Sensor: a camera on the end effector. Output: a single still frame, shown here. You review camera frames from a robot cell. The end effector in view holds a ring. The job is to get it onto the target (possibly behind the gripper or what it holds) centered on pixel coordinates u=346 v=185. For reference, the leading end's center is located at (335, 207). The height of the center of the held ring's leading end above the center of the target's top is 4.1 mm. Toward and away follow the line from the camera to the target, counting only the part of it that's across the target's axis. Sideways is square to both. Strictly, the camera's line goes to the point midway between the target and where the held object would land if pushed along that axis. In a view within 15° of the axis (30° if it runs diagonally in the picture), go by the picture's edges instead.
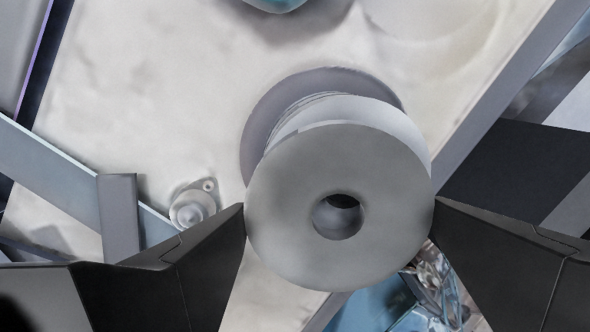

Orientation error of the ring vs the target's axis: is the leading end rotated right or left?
right

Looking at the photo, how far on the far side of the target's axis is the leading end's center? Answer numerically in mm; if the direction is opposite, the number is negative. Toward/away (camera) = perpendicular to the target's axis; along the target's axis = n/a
4.2

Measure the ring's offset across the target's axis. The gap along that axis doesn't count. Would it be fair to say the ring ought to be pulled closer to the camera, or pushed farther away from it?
pulled
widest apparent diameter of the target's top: 177 px
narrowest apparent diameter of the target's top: 158 px
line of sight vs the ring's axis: 29°
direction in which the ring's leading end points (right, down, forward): [0.01, -0.33, 0.94]
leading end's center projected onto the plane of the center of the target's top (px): (333, 203)
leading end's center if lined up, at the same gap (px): (349, 189)
